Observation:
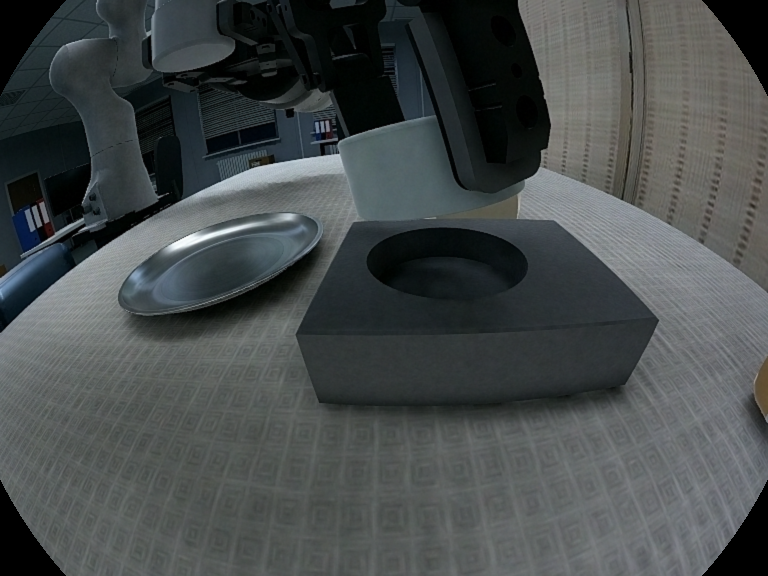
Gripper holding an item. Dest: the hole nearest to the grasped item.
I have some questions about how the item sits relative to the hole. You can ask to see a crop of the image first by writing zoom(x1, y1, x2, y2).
zoom(310, 80, 630, 400)
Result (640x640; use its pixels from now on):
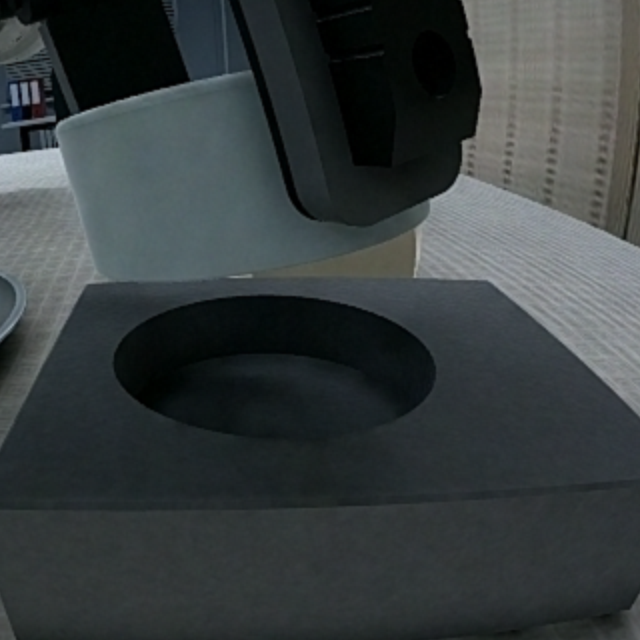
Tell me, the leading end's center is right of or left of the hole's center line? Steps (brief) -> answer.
Leading end at [259, 224], hole at [275, 349]
Gap along the axis ≈ 20.9 mm
Pushed straight in, it lands at [259, 348]
Its miss has a component of 15.5 px left
Scale that way ≈ 6.02 px/mm
Offset = 15.5 / 6.02 = 2.6 mm
Final answer: Left
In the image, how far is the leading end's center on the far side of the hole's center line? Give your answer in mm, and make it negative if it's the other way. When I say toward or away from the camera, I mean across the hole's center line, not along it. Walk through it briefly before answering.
Leading end at [259, 224], hole at [275, 349]
Gap along the axis ≈ 20.9 mm
Pushed straight in, it lands at [259, 348]
Its miss has a component of 0.2 px away from the camera
Scale that way ≈ 2.54 px/mm
Offset = 0.2 / 2.54 = 0.1 mm
Final answer: 0.1
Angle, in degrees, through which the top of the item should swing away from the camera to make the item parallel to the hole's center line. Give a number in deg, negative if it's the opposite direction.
0
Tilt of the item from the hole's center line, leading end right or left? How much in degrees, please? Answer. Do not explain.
Right, 10°
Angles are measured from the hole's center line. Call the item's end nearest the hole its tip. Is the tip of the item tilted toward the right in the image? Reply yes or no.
yes
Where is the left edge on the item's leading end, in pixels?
[100, 255]
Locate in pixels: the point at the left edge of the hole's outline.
[117, 346]
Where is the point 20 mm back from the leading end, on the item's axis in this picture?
[231, 96]
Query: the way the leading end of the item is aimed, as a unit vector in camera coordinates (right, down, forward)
[0.24, 0.85, 0.47]
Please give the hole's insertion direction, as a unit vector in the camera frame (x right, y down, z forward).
[0.07, 0.85, 0.51]
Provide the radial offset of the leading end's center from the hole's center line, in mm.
2.6 mm
